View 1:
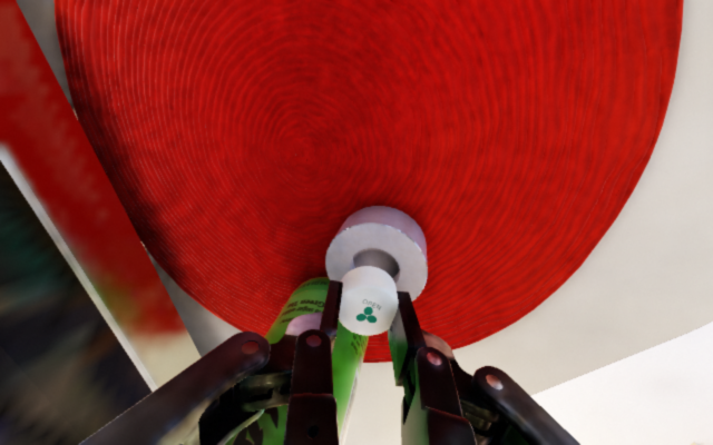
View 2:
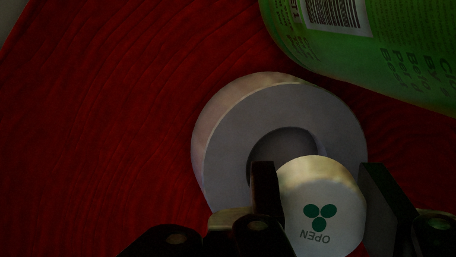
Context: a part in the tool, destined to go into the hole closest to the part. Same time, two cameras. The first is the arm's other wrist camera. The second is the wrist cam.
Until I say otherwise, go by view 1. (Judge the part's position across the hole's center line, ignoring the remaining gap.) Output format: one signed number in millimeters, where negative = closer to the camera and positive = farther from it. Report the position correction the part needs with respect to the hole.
2.9
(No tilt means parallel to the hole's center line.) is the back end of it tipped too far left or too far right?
right
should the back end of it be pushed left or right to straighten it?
left
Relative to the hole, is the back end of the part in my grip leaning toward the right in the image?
Yes
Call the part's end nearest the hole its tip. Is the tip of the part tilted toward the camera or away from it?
away
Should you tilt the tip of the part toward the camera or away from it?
toward
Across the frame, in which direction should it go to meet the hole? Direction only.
right
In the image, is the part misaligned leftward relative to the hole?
Yes
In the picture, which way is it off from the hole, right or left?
left
